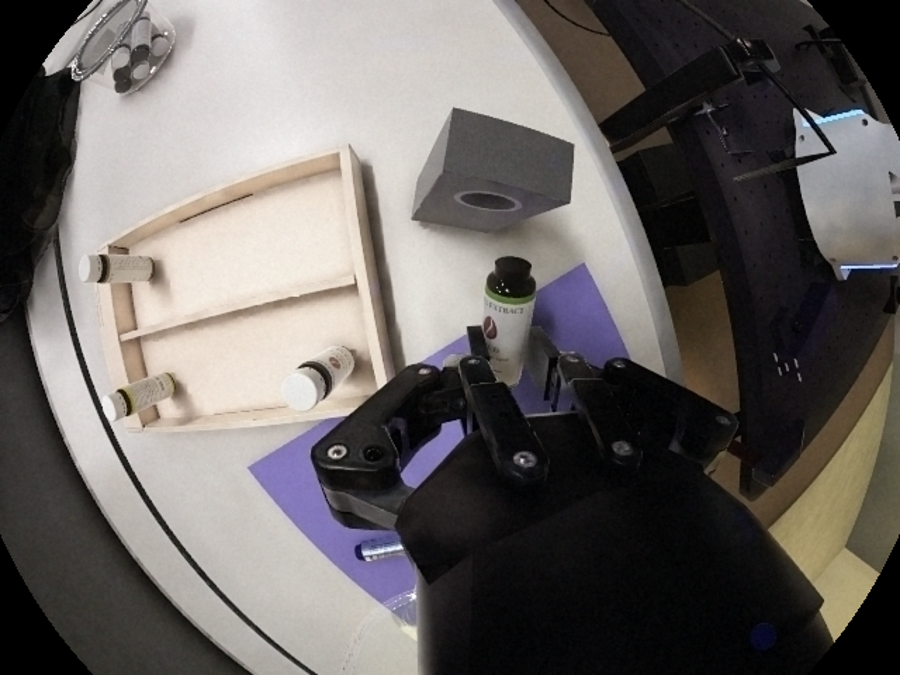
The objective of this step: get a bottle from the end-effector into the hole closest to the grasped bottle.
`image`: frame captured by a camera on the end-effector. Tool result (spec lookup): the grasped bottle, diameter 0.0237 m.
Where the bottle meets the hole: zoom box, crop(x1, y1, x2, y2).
crop(280, 80, 680, 480)
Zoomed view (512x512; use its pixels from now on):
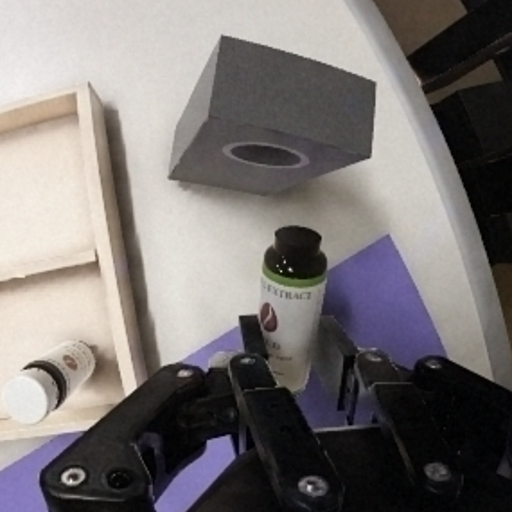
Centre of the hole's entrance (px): (265, 156)
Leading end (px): (298, 235)
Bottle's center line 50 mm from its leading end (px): (284, 348)
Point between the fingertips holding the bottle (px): (284, 337)
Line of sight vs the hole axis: 74.3 degrees
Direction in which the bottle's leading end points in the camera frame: [0.00, -0.78, -0.62]
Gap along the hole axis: 2.89 cm
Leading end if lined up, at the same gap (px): (255, 232)
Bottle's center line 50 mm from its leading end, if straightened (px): (276, 379)
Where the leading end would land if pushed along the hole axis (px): (308, 154)
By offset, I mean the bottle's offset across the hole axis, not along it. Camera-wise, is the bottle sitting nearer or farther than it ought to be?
nearer
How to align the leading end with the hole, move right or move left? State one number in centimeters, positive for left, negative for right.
1.50
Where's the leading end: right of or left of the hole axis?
Right
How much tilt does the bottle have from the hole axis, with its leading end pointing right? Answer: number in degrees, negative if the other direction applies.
-2.9
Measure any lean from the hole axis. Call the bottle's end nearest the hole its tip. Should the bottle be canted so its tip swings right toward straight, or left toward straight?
Right
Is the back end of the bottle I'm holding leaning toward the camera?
No.
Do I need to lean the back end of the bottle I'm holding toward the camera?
Yes.
